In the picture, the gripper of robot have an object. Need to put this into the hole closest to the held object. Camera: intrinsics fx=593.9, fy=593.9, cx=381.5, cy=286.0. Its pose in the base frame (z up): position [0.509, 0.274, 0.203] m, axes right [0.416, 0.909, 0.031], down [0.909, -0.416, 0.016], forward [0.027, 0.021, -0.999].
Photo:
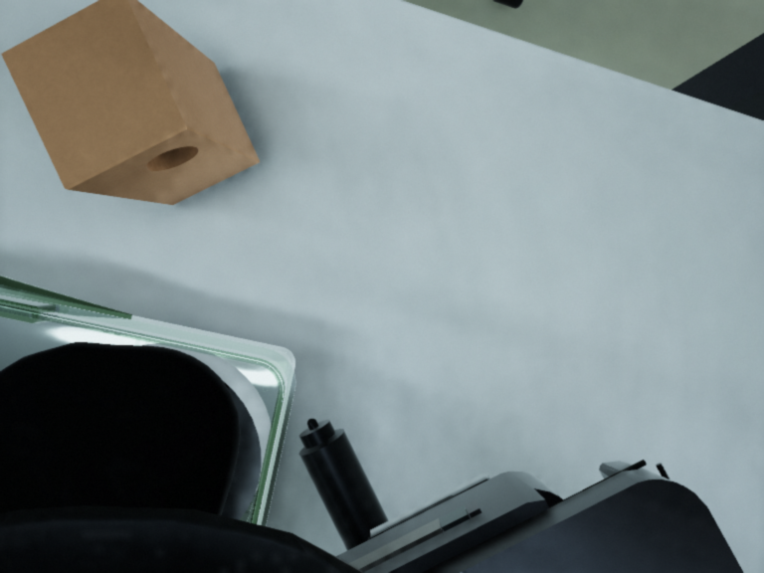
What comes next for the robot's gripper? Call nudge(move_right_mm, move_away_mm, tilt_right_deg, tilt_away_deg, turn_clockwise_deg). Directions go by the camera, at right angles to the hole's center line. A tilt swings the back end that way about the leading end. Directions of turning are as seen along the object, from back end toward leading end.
nudge(-3.8, 5.3, -1, 1, 0)
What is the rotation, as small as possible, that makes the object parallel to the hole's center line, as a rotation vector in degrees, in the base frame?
[0, 0, -1]
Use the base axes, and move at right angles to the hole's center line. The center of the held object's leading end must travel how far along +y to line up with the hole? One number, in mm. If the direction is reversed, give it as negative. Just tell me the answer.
-4.8
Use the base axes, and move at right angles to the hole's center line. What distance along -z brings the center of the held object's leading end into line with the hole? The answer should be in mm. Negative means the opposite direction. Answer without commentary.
4.5
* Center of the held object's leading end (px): (309, 418)
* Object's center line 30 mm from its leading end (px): (361, 522)
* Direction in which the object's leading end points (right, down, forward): [-0.44, -0.90, -0.02]
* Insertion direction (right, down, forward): [-0.42, -0.91, -0.03]
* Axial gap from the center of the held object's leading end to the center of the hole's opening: 76.3 mm
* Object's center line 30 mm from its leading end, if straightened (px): (358, 523)
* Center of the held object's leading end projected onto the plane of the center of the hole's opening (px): (184, 147)
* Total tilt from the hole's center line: 2 degrees
